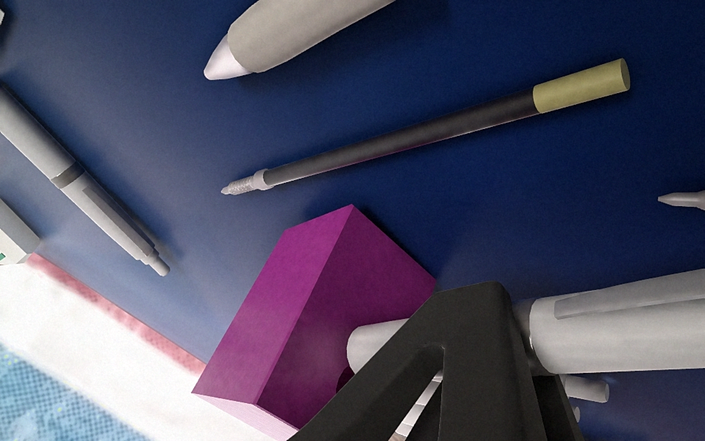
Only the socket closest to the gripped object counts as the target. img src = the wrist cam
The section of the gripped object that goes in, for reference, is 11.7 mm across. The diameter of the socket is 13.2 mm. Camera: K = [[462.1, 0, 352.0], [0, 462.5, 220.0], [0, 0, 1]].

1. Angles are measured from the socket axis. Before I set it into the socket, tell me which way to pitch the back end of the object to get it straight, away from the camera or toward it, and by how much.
Toward the camera by 2.9°
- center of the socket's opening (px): [360, 392]
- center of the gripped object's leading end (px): [366, 352]
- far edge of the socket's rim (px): [382, 392]
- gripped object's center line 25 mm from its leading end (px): [460, 342]
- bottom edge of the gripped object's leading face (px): [366, 379]
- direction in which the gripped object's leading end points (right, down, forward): [-0.66, 0.27, 0.70]
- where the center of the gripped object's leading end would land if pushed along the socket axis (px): [359, 352]
